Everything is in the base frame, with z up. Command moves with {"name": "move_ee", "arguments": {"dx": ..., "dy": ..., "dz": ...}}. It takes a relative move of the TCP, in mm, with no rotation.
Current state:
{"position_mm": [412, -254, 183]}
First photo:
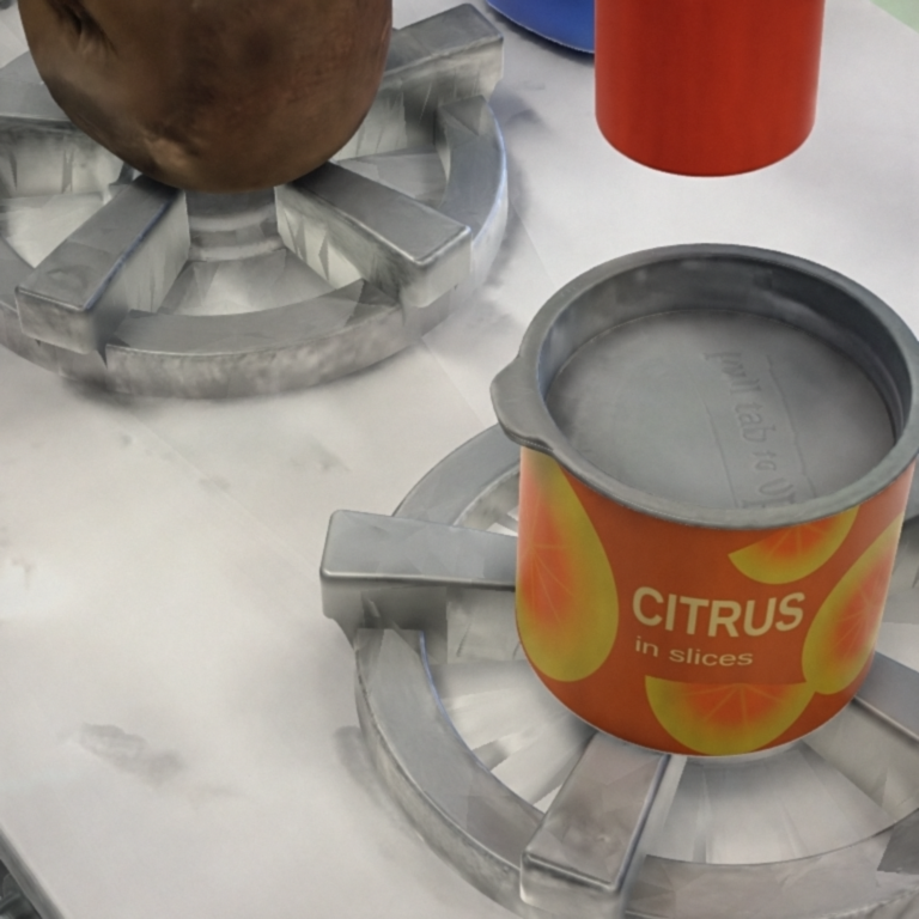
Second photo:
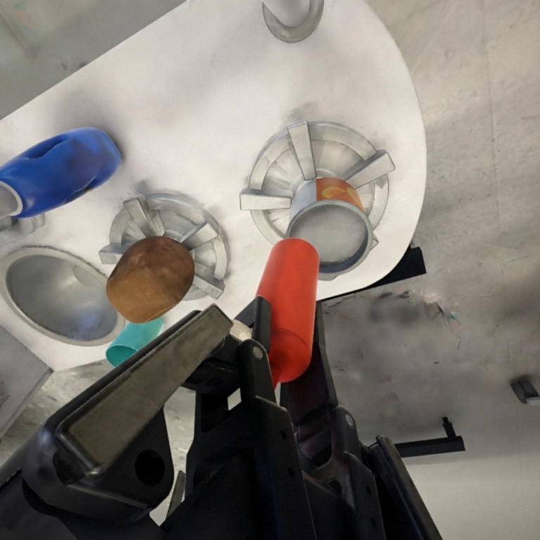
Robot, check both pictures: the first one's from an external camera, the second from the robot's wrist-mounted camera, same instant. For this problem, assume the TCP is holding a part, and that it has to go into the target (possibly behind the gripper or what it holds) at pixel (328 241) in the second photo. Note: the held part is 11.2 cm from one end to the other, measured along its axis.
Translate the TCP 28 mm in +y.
{"name": "move_ee", "arguments": {"dx": 0, "dy": 28, "dz": 0}}
